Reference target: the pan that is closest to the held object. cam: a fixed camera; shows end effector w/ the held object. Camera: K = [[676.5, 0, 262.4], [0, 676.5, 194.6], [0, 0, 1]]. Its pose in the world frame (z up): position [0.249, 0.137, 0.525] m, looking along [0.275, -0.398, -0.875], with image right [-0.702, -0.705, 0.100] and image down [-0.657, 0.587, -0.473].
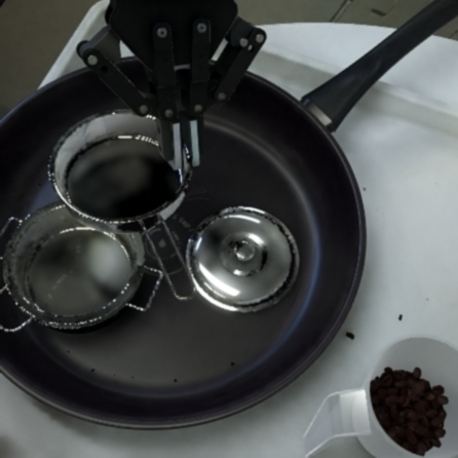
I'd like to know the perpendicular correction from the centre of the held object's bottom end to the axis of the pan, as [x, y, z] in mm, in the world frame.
[-26.0, -12.6, 0.0]

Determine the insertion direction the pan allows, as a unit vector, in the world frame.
[0.00, 0.00, -1.00]

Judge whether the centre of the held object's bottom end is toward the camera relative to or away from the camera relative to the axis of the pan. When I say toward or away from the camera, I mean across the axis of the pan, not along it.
away

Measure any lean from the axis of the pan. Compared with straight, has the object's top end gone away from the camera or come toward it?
Away

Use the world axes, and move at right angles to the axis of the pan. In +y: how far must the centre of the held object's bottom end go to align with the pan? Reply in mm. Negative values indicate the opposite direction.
-13

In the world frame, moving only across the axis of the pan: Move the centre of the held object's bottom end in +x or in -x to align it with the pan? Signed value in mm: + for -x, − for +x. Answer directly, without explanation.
26

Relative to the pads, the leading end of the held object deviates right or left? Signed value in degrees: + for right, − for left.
7

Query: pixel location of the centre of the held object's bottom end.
(124, 182)

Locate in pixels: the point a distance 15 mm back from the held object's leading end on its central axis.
(122, 170)

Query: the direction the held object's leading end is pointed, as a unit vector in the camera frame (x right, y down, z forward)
[-0.08, 0.56, 0.82]

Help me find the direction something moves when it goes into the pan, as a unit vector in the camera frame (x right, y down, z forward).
[-0.10, 0.47, 0.88]

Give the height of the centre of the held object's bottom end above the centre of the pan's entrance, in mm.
30 mm

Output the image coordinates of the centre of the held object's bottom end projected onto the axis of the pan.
(161, 196)

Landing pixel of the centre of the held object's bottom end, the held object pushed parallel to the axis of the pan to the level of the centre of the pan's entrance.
(127, 202)
